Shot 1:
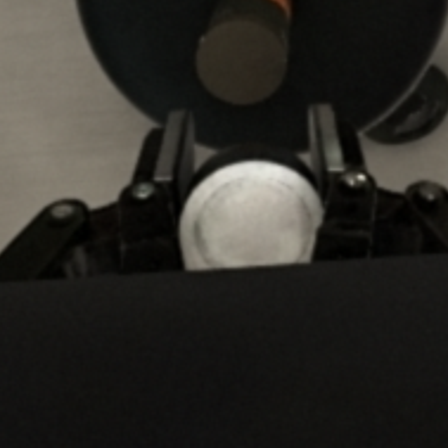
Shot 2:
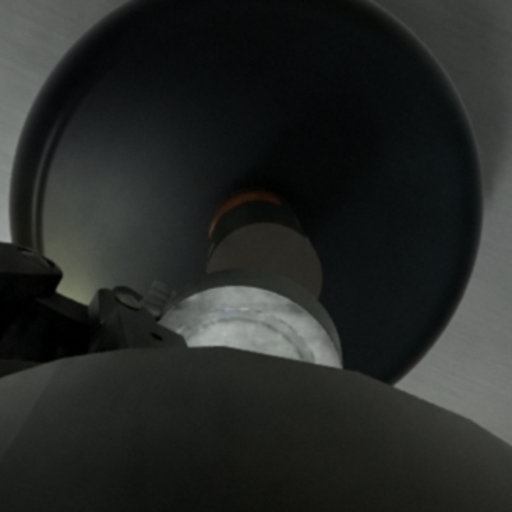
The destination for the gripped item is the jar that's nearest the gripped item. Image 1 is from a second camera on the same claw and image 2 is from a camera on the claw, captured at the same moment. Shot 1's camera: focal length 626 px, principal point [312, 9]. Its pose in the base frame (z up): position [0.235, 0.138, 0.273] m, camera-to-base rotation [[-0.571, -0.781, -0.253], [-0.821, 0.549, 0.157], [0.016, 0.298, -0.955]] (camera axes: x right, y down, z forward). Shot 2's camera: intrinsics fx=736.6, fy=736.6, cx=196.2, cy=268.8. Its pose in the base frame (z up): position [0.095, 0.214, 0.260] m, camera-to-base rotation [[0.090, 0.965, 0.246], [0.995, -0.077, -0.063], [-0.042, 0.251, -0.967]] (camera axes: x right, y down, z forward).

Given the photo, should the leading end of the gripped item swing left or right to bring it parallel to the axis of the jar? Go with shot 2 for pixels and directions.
left

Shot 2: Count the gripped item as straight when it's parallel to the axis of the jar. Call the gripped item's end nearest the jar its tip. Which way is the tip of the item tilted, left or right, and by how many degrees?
Right, 6.3 degrees

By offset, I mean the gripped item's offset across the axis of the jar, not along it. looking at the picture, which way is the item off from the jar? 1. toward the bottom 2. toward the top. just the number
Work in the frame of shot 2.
2

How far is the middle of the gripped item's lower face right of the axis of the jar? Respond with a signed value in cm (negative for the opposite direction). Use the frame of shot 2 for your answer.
-0.90

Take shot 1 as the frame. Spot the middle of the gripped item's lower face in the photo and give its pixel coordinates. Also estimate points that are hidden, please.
[253, 206]

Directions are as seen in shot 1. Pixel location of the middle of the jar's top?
[241, 63]

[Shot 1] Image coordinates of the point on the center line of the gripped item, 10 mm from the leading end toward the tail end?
[253, 225]

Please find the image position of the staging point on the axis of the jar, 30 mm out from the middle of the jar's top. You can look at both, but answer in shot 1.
[234, 91]

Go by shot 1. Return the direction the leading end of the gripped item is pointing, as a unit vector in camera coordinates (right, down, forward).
[-0.09, -0.21, 0.97]

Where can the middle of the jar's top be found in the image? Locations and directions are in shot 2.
[263, 280]

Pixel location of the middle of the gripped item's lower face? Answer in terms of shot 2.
[244, 359]

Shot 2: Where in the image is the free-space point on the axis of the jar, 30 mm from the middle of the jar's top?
[268, 305]

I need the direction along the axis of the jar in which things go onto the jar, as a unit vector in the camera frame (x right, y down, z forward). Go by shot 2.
[0.04, -0.25, 0.97]

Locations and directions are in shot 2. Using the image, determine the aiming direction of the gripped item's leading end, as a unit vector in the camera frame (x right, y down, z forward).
[0.15, -0.28, 0.95]

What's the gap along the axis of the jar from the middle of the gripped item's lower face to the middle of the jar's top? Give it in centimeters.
10.06 cm

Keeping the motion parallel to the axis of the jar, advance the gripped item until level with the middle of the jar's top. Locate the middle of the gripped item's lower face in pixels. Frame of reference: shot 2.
[238, 251]

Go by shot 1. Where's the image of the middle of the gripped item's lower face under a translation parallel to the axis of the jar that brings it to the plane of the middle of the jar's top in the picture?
[270, 72]
